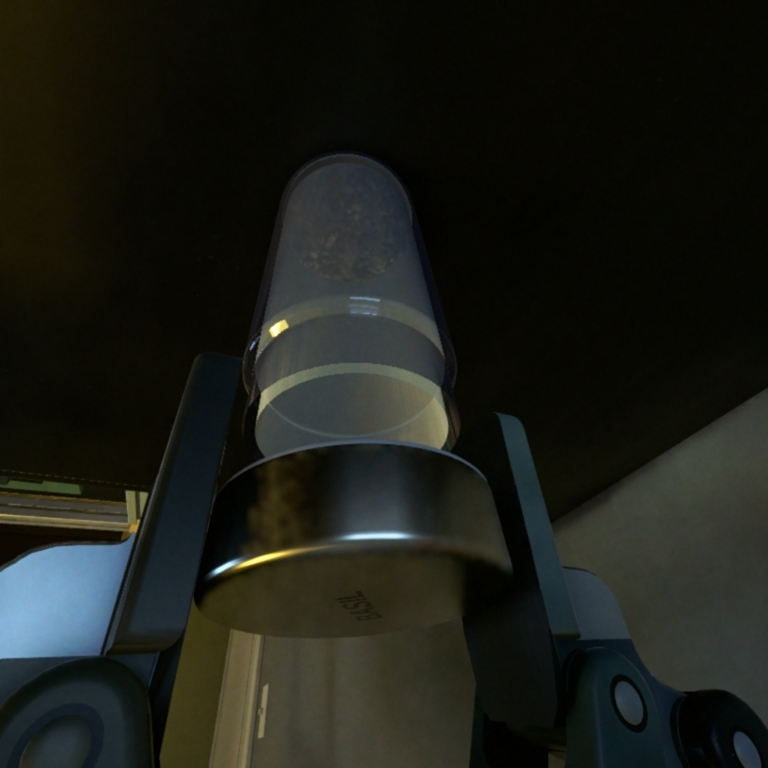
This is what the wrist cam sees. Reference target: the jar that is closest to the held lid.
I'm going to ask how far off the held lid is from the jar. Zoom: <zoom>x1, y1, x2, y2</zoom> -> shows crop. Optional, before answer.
<zoom>110, 220, 550, 660</zoom>
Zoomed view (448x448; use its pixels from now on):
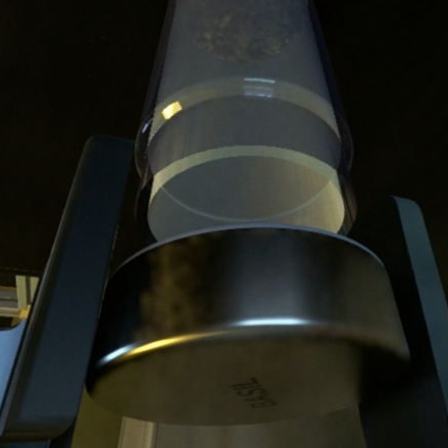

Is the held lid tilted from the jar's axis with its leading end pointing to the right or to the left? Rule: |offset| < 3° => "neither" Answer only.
neither

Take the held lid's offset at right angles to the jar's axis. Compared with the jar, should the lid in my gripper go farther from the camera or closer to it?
It should go closer to the camera.

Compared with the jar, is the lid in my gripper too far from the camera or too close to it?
It's too far from the camera.

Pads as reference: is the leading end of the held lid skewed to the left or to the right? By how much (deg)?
0°

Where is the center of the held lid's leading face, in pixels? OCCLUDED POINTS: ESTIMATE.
(250, 299)

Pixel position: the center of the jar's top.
(246, 173)

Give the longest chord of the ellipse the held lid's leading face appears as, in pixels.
283

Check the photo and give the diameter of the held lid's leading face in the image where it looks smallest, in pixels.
126

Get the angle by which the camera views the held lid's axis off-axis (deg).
66

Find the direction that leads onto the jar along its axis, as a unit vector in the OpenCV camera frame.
[-0.07, -0.73, 0.67]

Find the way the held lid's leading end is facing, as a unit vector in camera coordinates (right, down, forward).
[-0.08, -0.74, 0.67]

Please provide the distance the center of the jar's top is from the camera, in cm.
8.3 cm

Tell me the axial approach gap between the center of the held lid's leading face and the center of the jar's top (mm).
26

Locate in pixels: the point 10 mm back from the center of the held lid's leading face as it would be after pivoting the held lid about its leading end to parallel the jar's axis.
(252, 364)

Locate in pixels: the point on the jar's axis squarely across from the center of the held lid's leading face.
(250, 293)

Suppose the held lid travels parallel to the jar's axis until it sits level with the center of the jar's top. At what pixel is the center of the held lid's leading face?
(247, 181)
